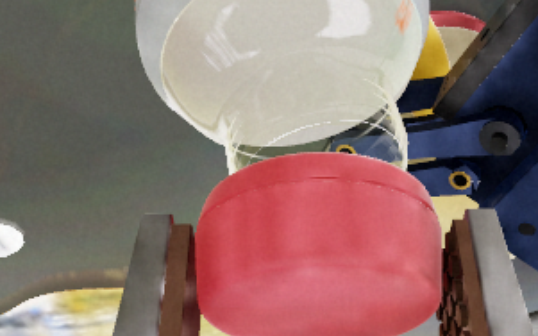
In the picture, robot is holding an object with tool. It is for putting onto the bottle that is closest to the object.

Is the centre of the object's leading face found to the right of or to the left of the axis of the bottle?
left

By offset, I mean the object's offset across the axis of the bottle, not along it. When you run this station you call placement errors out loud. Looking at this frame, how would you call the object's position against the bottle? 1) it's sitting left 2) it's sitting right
1

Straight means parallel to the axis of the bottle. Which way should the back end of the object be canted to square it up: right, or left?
It should be canted right.

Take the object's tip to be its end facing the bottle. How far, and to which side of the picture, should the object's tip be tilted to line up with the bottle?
10.5° to the left

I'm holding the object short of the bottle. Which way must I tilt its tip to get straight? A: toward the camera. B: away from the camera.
B

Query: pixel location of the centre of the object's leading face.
(317, 206)

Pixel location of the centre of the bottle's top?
(323, 177)

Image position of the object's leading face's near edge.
(300, 148)

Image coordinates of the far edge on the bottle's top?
(334, 223)

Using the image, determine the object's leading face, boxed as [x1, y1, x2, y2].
[204, 147, 430, 254]

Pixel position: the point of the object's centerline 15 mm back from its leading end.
(320, 294)

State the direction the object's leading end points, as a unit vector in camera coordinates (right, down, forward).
[-0.03, -0.80, 0.60]

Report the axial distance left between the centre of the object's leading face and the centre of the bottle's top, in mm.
6 mm

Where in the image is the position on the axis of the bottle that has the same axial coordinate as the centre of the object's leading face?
(330, 204)

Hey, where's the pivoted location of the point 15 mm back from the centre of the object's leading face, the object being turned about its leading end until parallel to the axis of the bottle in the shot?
(336, 287)

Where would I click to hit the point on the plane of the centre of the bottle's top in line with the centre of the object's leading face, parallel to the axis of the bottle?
(311, 180)
